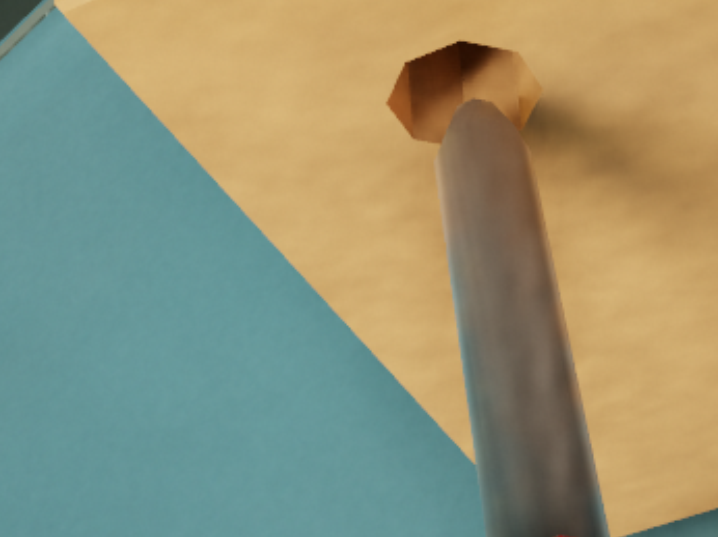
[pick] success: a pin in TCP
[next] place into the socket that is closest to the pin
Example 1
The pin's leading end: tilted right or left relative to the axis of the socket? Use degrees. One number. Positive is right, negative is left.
-2

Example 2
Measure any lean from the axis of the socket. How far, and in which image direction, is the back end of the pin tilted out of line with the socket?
2° to the right

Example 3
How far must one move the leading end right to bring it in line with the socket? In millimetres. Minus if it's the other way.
0

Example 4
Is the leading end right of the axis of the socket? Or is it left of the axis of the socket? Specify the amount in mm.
0 mm

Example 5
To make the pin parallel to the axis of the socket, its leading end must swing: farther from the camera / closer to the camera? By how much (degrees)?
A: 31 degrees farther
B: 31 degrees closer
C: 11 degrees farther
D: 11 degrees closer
D

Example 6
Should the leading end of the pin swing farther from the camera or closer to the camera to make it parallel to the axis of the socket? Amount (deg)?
closer, 11 degrees

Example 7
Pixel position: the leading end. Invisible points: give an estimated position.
(475, 115)

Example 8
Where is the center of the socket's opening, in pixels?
(464, 96)

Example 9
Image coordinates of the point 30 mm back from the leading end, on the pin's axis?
(541, 501)

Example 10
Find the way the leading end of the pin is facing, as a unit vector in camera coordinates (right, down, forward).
[-0.08, -0.63, 0.77]

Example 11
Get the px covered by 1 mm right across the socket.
17.4

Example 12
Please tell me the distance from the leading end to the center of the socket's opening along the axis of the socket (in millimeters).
2 mm

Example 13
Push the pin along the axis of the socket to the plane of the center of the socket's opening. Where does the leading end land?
(473, 96)

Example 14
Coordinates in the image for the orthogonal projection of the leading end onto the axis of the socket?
(466, 115)

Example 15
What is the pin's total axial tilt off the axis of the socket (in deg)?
11 degrees
